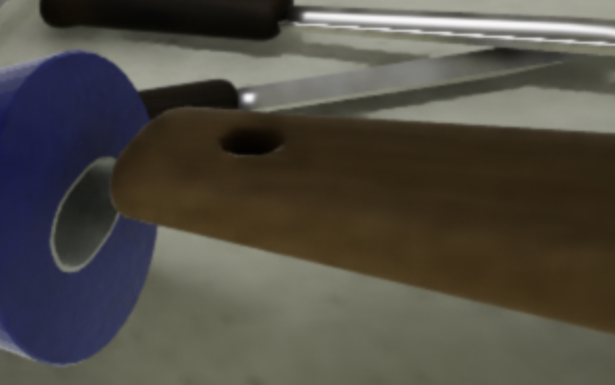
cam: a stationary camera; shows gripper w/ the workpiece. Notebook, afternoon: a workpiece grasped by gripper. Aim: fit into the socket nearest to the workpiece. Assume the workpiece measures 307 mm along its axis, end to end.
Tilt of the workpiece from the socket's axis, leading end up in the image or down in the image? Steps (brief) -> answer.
Leading end at (128,157)
30 mm back along its center line: (420,199)
If it were straight, that would be at (435,142)
The difference has a component of 57.4 px down in the image
At about 10.22 px/mm, that's 57.4 / 10.22 = 5.6 mm
Its rear end leans asin(5.6 / 30) = 11° that way, so its leading end points up in the image
Answer: up

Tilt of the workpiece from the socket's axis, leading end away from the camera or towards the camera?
towards

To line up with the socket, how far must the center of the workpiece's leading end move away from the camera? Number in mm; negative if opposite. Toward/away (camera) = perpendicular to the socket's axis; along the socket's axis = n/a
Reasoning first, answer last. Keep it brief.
Leading end at (128,157), socket at (90,213)
Gap along the axis ≈ 7.3 mm
Pushed straight in, it lands at (83,159)
Its miss has a component of 9.6 px towards the camera
Scale that way ≈ 3.35 px/mm
Offset = 9.6 / 3.35 = 2.9 mm
Answer: 2.9

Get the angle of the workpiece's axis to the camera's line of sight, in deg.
67 deg

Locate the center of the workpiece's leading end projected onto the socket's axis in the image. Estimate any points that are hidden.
(134,215)
